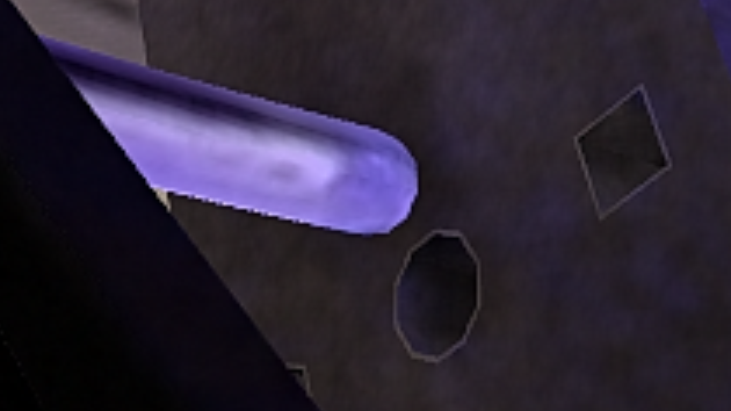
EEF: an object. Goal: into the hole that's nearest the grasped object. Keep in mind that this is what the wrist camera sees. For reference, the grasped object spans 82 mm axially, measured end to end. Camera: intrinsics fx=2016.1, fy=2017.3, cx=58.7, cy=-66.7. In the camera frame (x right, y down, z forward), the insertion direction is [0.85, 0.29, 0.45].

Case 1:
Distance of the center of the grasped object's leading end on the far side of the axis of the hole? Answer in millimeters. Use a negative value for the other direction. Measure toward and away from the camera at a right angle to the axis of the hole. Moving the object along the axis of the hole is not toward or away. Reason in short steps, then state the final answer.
Leading end at (393, 189), hole at (436, 294)
Gap along the axis ≈ 6.1 mm
Pushed straight in, it lands at (464, 211)
Its miss has a component of 5.8 px to the near side
Scale that way ≈ 9.91 px/mm
Offset = 5.8 / 9.91 = 0.6 mm
Answer: -0.6
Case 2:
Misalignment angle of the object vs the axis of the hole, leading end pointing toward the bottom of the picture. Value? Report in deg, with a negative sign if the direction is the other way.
-1
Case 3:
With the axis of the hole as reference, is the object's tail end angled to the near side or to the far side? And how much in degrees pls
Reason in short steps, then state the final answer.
If it were straight, the object would be seen about 52° from end-on
It's seen about 48° from end-on
Its tail end leans 52 - 48 = 4° to the near side, so its leading end points to the far side
Answer: near side, 4°
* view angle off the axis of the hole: 51°
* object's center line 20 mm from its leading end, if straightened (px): (136, 111)
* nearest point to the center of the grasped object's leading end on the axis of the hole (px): (364, 274)
